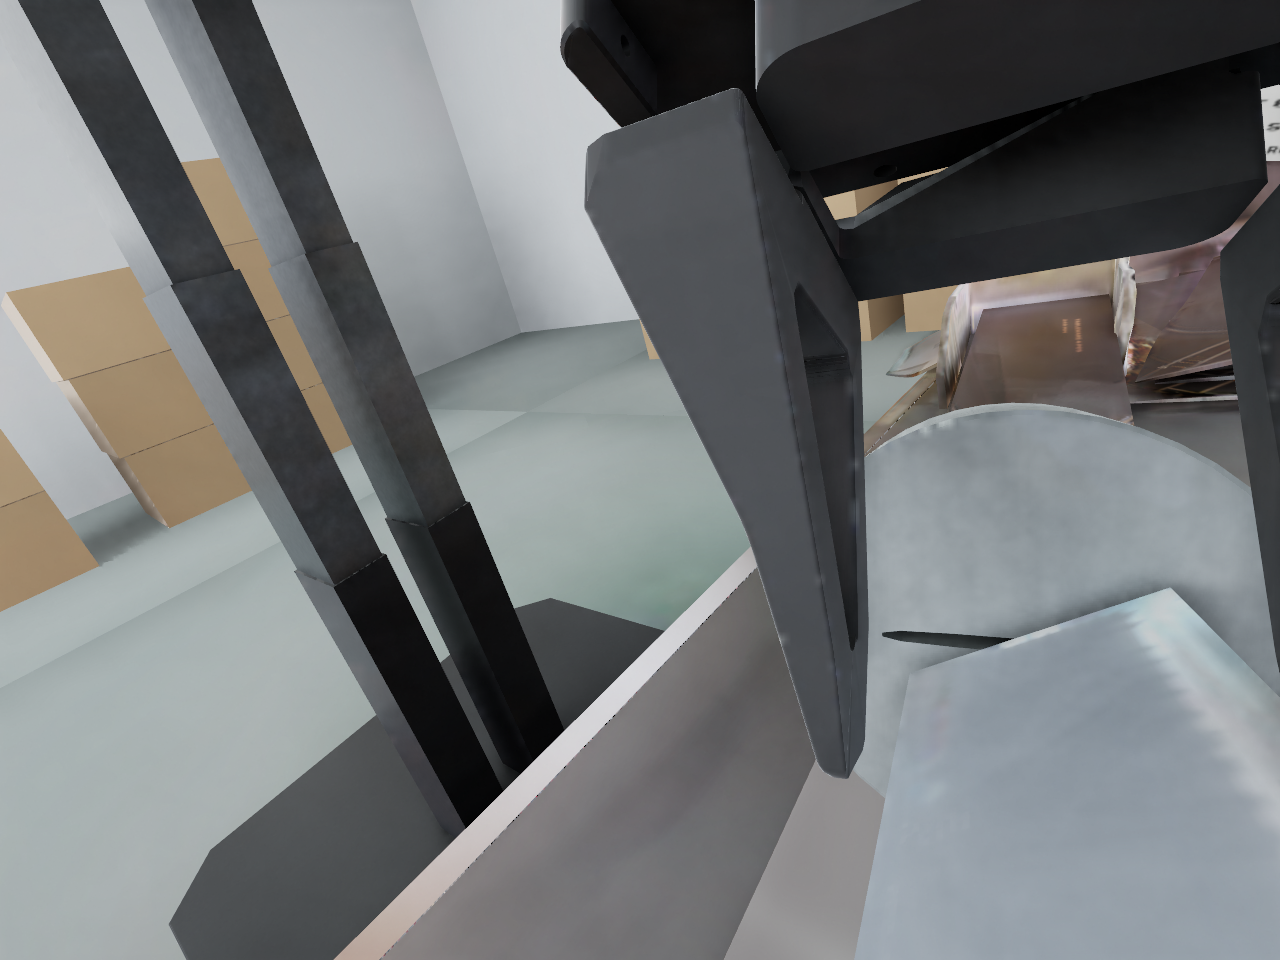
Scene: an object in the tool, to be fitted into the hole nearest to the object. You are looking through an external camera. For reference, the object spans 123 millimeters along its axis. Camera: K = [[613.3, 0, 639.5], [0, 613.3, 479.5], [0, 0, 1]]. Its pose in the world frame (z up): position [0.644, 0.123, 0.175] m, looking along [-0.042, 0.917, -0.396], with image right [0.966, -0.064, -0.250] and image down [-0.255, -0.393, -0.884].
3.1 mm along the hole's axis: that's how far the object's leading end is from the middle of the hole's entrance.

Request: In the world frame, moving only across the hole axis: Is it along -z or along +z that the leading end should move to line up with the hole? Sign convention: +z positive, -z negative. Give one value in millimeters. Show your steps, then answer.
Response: Move right ≈ -3.2 mm, along [0.89, -0.45, 0.11]
Move to the far side ≈ 3.1 mm, along [-0.06, -0.35, -0.94]
z: -3.2 × 0.11 + 3.1 × -0.94 = -3.3 mm
Final answer: -3.3
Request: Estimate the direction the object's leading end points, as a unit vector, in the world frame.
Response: [0.45, 0.83, -0.34]
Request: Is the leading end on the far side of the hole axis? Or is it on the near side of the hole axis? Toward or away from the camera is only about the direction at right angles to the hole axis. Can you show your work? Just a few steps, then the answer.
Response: Leading end at (1028,635), hole at (1011,645)
Gap along the axis ≈ 3.1 mm
Pushed straight in, it lands at (1027,629)
Its miss has a component of 15.1 px to the near side
Scale that way ≈ 4.88 px/mm
Offset = 15.1 / 4.88 = 3.1 mm
Final answer: Near side
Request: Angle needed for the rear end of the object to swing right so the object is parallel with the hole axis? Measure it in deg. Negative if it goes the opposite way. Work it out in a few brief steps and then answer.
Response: Leading end at (1028,635)
50 mm back along its center line: (1064,782)
If it were straight, that would be at (1060,783)
The difference has a component of 4.6 px right
At about 9.7 px/mm, that's 4.6 / 9.7 = 0.5 mm
Its rear end leans asin(0.5 / 50) = 1° that way, so its leading end points left
Final answer: -1
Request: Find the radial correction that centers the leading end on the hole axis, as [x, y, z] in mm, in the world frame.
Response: [-3.1, 0.4, -3.3]
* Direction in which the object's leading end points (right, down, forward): [0.46, -0.14, 0.87]
